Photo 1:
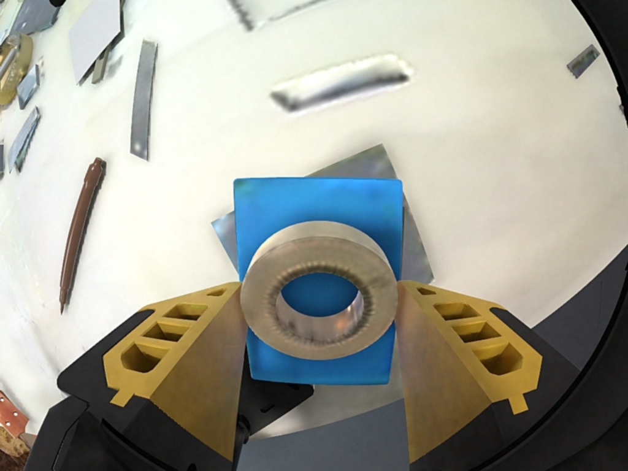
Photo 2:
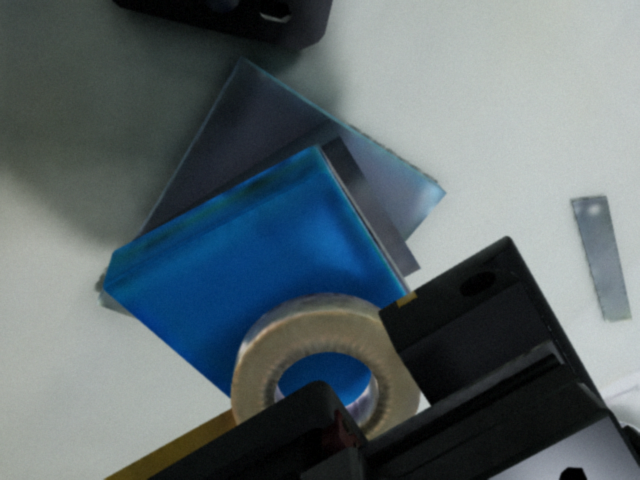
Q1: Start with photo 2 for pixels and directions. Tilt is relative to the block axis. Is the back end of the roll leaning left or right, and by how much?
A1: Left, 4°
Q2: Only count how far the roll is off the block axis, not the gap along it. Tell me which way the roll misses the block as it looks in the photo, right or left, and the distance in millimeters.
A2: Right, 4.0 millimeters
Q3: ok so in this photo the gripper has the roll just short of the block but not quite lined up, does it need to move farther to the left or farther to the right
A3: farther to the left
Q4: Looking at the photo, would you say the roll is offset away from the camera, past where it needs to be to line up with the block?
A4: Yes
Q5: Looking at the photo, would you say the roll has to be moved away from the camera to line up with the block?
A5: No
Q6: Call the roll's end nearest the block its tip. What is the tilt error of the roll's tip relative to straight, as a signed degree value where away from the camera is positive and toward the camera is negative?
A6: +13°
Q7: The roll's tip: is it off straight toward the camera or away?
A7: Away, by 13°.
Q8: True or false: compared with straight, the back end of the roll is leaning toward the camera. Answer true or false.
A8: true
